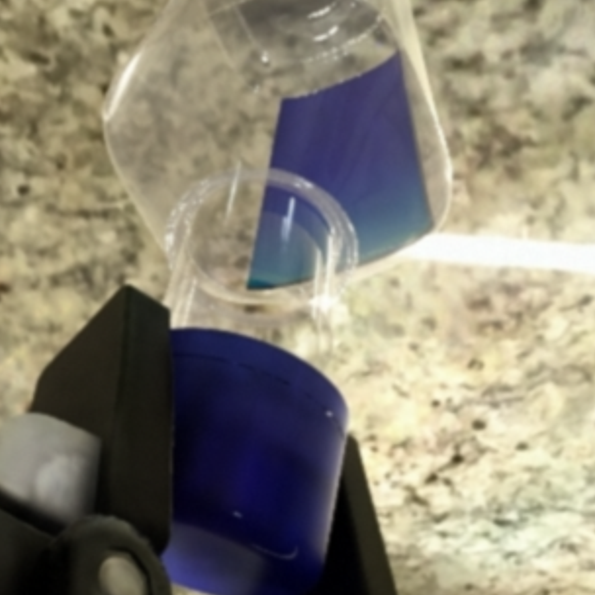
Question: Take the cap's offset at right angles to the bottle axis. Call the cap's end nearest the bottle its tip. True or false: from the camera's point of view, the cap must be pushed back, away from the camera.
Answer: False
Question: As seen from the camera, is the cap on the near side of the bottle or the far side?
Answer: far
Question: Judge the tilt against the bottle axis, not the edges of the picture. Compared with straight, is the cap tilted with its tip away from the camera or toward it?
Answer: It's tilted with its tip toward the camera.
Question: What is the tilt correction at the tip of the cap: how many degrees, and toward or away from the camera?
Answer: 17.0° away from the camera
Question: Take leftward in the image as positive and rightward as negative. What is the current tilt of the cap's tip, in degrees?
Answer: -5.3°
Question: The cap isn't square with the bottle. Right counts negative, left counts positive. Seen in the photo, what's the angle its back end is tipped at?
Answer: 5.3°
